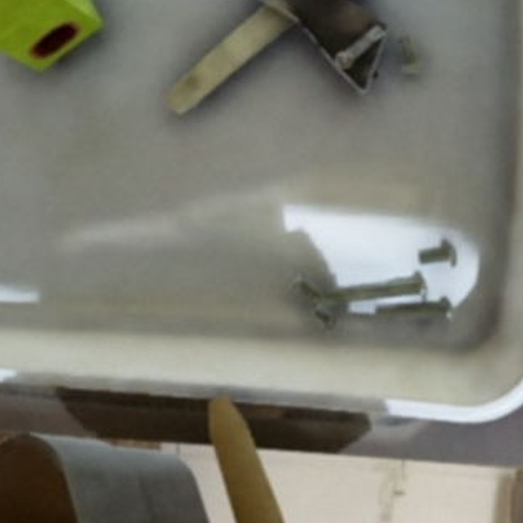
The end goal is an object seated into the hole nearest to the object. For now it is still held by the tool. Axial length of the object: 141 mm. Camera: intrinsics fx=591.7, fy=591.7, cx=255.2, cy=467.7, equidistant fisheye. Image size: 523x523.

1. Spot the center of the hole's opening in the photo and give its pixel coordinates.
(54, 40)
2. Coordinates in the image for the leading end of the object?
(217, 399)
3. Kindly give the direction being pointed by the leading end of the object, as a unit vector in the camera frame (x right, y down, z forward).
[-0.32, -0.93, 0.15]
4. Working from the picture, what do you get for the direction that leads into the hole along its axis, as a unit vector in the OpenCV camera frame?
[-0.42, -0.90, -0.11]
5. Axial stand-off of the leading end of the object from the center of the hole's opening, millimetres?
124.5 mm
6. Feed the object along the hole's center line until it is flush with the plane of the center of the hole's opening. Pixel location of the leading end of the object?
(55, 47)
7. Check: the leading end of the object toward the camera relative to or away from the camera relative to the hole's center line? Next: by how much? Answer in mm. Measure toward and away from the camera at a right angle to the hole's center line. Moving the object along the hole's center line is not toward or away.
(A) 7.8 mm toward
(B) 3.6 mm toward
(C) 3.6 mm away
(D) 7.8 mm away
C
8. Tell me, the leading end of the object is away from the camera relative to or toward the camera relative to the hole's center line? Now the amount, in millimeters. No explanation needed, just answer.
3.6 mm away
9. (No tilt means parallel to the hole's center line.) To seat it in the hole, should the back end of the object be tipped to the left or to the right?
right
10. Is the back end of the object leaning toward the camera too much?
Yes
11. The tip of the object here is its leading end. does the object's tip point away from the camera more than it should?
yes
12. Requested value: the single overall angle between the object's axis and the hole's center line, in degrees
16
